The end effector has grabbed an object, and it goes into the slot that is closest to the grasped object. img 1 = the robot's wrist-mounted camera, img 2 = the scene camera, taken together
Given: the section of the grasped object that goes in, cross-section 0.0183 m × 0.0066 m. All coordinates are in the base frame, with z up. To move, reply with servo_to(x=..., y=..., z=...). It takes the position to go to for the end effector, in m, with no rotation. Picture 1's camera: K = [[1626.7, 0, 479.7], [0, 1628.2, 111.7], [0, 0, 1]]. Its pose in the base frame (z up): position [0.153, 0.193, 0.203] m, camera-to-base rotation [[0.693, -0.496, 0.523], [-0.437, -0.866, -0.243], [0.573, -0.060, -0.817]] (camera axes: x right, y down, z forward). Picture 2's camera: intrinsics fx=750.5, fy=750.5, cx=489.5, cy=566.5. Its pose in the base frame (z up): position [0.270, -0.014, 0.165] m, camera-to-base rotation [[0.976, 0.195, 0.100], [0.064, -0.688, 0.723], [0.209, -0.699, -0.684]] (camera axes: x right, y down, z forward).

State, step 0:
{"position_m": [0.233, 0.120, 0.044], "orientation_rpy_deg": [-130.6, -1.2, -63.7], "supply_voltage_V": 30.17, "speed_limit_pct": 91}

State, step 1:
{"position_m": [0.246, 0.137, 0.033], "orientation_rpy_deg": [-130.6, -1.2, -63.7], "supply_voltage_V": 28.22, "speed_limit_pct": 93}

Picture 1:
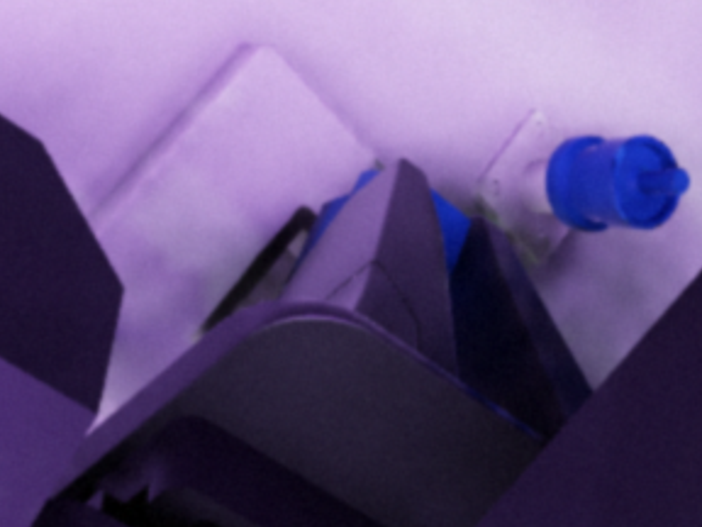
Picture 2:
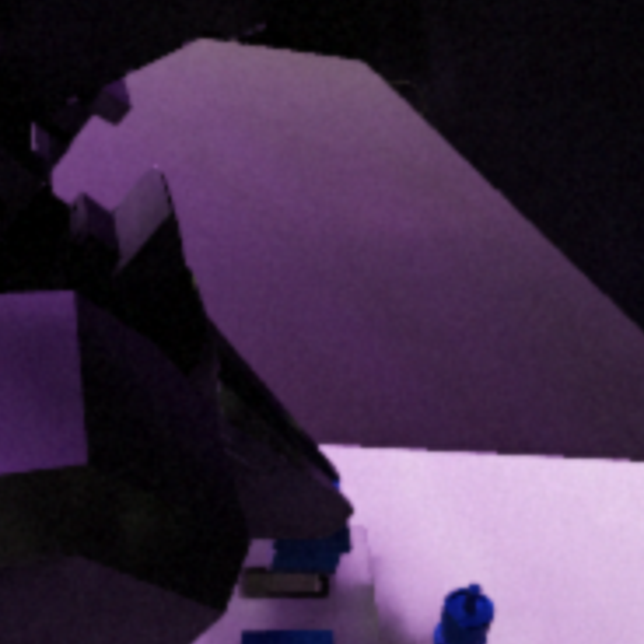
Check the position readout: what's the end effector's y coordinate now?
0.137 m
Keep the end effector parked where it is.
servo_to(x=0.246, y=0.137, z=0.033)
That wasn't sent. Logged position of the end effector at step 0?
[0.233, 0.120, 0.044]
